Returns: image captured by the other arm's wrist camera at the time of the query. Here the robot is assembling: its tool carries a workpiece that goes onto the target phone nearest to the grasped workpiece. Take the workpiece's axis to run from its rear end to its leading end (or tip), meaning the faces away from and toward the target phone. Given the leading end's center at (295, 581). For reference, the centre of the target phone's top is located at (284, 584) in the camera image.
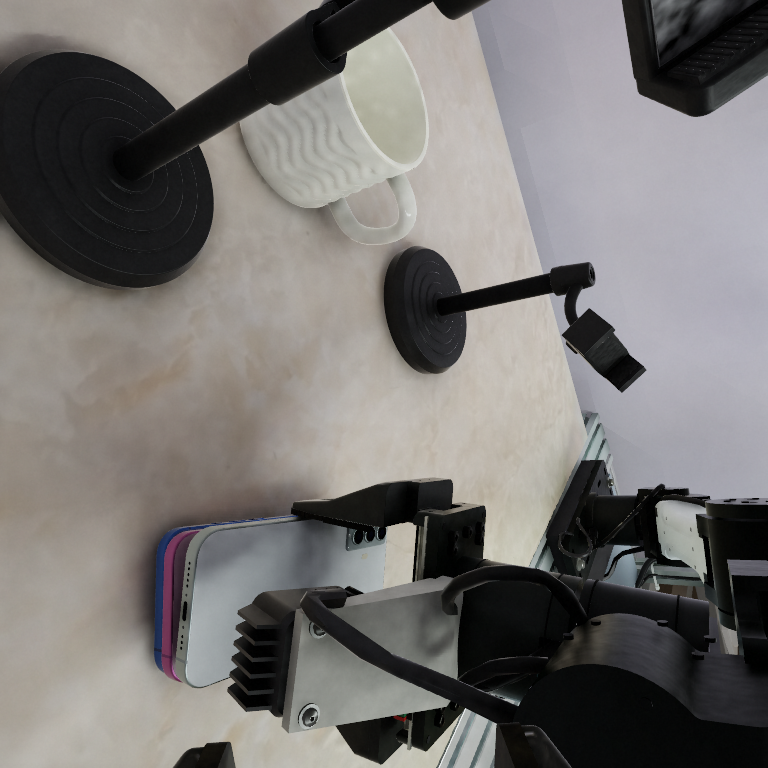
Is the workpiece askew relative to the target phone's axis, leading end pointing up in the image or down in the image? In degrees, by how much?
up, 7°
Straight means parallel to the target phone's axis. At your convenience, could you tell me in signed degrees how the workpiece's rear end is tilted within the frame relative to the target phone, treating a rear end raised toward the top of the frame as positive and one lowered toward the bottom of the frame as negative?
-7°
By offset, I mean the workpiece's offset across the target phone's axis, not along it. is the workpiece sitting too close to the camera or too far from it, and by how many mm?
too close to the camera, 9.2 mm
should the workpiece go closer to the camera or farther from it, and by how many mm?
farther from the camera, 9.2 mm
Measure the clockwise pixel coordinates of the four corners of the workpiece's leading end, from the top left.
(187, 528), (380, 506), (371, 618), (171, 691)
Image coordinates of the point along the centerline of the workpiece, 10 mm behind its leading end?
(309, 585)
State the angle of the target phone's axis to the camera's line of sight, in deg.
45°
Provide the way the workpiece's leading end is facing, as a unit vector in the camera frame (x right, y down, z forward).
[-0.81, -0.02, 0.59]
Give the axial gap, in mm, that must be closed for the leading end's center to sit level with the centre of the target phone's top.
17.4 mm
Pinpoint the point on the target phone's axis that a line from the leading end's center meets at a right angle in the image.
(306, 587)
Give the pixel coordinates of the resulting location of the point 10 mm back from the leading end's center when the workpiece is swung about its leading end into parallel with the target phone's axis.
(308, 582)
